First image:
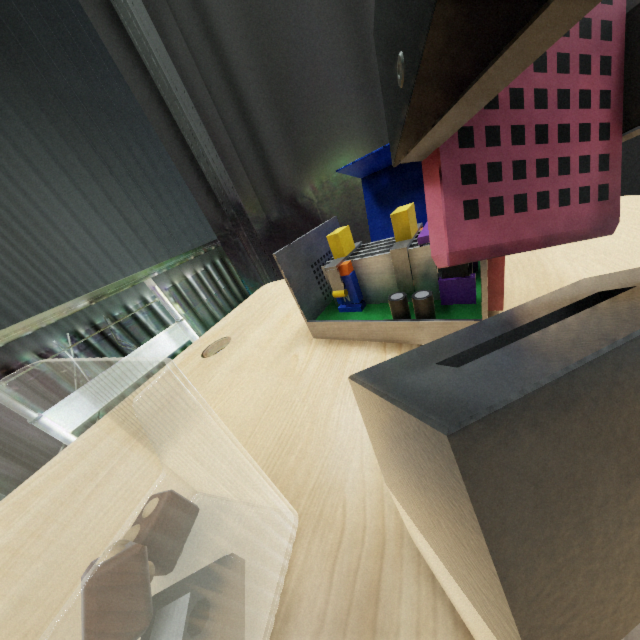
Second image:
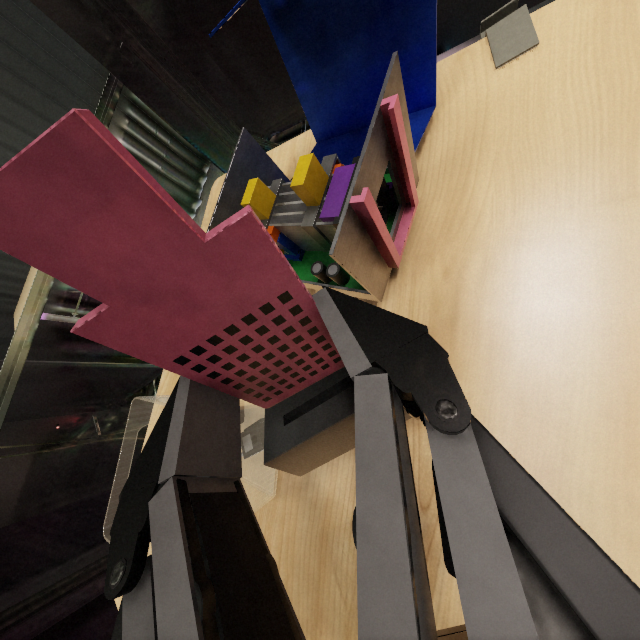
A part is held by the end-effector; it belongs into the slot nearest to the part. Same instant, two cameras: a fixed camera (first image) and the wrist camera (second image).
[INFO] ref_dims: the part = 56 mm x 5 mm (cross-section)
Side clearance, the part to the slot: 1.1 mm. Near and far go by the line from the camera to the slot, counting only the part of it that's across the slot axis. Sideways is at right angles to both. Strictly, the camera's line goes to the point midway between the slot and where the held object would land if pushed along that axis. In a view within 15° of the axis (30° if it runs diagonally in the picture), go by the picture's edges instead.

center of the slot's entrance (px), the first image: (540, 323)
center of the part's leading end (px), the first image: (532, 250)
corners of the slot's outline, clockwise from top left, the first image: (434, 363), (598, 291), (637, 285), (457, 367)
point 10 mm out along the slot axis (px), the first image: (525, 285)
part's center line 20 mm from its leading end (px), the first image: (529, 164)
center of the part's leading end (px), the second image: (309, 382)
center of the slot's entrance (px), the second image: (320, 398)
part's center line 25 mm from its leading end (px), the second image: (286, 365)
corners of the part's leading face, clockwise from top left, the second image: (268, 402), (351, 355), (354, 361), (269, 409)
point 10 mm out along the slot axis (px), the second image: (310, 391)
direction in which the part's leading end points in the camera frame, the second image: [0.41, 0.55, 0.73]
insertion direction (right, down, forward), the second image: [0.56, 0.62, 0.56]
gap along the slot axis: 17.9 mm
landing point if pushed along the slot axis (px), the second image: (327, 395)
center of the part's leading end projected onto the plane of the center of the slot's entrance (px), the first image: (557, 316)

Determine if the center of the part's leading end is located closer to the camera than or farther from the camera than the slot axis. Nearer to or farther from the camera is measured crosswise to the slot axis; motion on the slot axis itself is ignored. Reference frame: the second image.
closer

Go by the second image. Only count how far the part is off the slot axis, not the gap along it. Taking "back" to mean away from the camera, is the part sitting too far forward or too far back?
too far forward

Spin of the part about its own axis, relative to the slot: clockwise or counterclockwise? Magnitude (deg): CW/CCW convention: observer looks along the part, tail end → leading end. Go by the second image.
1 degree counterclockwise

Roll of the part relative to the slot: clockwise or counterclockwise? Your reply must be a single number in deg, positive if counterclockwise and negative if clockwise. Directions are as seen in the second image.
+1

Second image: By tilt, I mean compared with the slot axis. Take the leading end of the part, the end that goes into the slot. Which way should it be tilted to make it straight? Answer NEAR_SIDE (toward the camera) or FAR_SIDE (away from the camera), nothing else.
NEAR_SIDE
